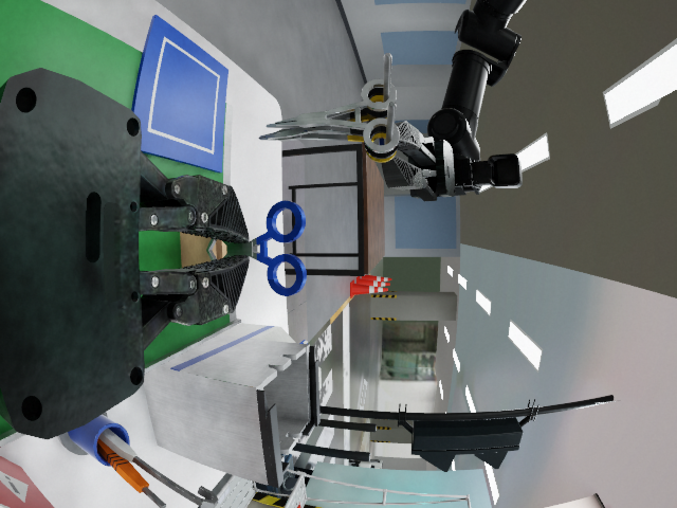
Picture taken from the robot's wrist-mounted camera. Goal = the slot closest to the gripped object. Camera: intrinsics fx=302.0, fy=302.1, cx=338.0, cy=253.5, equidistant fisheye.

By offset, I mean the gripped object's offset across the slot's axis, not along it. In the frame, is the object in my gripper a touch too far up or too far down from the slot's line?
down
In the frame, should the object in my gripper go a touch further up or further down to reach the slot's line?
up
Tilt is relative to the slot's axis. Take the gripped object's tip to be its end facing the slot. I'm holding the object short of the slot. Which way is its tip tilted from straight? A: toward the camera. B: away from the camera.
B
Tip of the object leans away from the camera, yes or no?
Yes
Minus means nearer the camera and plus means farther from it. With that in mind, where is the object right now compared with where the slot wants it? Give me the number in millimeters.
-18.6 mm
